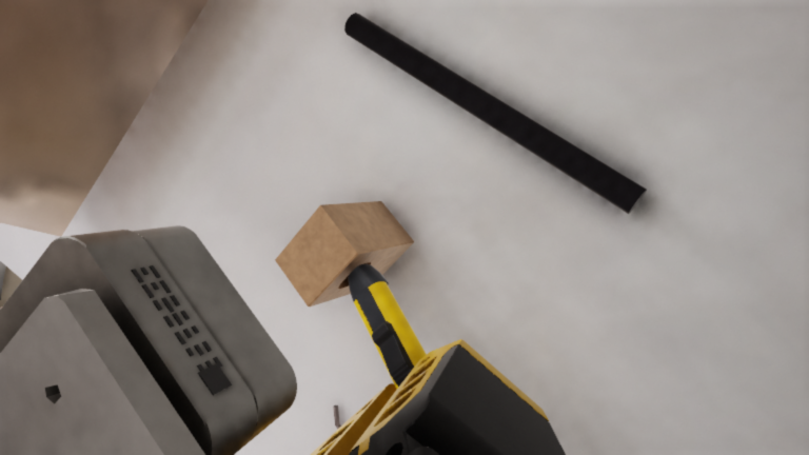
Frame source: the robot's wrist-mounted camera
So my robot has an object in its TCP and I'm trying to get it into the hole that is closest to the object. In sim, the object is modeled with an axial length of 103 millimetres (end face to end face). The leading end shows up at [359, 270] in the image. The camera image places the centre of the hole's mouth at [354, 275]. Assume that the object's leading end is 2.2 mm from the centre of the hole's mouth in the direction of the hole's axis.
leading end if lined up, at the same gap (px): [357, 279]
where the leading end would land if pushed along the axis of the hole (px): [355, 266]
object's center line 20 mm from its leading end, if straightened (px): [391, 312]
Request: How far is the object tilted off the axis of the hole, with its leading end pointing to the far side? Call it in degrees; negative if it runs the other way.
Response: 10
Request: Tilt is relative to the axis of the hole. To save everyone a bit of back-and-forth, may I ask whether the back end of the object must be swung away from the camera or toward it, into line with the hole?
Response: Away
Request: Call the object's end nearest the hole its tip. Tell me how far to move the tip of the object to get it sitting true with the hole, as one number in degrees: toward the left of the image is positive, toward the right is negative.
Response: 8°
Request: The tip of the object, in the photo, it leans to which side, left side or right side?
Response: right
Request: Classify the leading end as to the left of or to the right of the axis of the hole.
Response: right
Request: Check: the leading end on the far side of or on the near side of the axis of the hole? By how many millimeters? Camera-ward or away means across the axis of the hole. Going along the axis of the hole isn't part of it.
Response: 10 mm to the near side
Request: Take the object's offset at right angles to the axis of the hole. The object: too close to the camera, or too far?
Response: Too close
